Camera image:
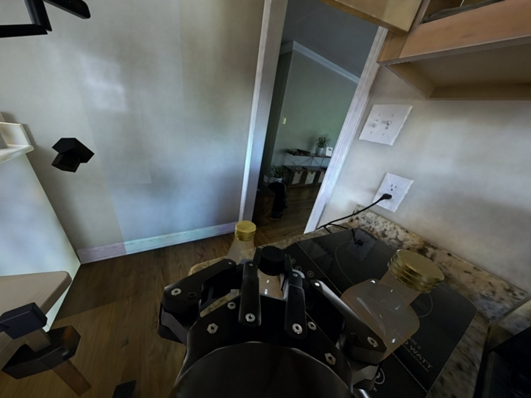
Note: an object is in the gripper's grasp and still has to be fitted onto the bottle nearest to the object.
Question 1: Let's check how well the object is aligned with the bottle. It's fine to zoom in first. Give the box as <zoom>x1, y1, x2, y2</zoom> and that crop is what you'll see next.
<zoom>230, 210, 330, 310</zoom>
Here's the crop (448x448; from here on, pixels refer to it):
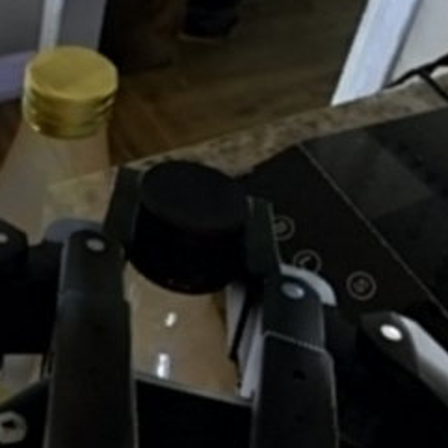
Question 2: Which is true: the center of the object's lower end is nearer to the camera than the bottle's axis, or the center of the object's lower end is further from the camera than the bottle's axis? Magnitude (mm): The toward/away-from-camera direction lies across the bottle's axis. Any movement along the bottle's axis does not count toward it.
nearer, 3.5 mm
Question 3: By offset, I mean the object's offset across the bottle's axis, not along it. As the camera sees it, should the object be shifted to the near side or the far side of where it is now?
the far side
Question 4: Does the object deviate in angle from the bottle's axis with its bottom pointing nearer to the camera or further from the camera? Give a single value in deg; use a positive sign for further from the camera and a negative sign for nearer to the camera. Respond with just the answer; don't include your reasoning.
-12
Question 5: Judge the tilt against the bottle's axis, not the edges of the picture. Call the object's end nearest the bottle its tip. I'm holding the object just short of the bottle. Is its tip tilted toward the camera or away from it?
Toward the camera.
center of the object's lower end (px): x=180, y=252
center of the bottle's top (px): x=173, y=252
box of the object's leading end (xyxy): [123, 215, 237, 296]
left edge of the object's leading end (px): x=125, y=235
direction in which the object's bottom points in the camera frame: [-0.20, 0.95, 0.25]
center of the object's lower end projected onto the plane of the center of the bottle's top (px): x=177, y=264
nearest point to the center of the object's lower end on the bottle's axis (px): x=177, y=240
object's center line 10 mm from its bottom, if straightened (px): x=188, y=225
